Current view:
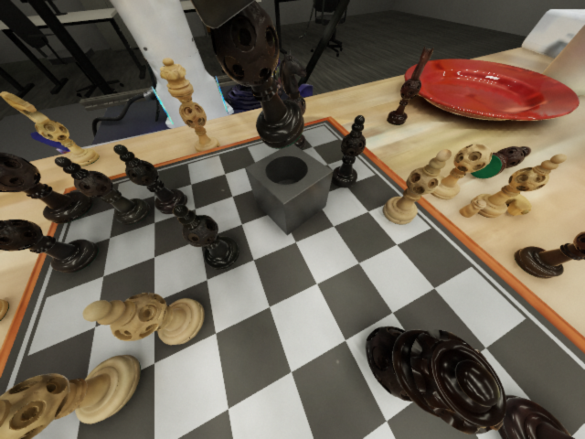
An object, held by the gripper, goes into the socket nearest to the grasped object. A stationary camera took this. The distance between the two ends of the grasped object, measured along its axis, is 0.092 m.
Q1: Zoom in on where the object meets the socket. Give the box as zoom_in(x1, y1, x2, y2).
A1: zoom_in(80, 0, 390, 310)
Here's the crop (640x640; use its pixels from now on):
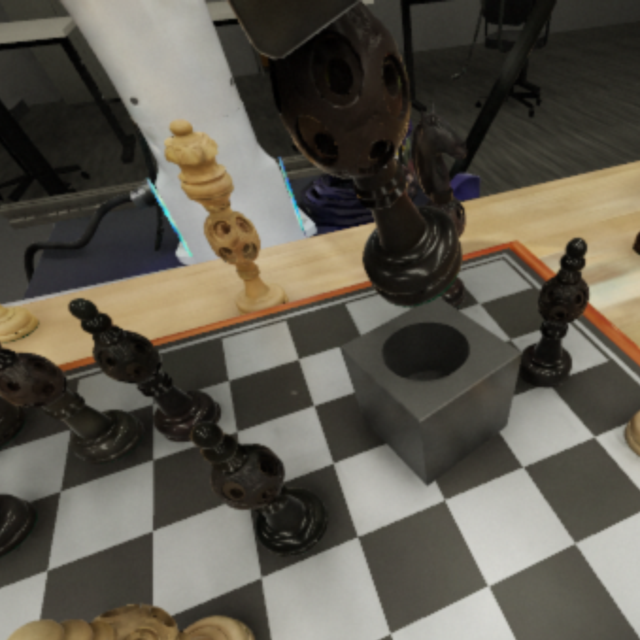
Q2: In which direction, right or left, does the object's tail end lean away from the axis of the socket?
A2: Left
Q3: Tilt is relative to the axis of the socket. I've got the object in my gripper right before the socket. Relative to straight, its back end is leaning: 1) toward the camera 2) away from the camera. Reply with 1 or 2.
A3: 1
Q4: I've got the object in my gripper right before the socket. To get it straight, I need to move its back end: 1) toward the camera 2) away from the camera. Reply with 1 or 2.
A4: 2
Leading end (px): (418, 270)
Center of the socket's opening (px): (425, 349)
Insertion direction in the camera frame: [0.03, 0.55, 0.84]
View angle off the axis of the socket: 50 deg
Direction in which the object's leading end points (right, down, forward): [0.26, 0.30, 0.92]
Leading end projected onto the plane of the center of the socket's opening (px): (424, 349)
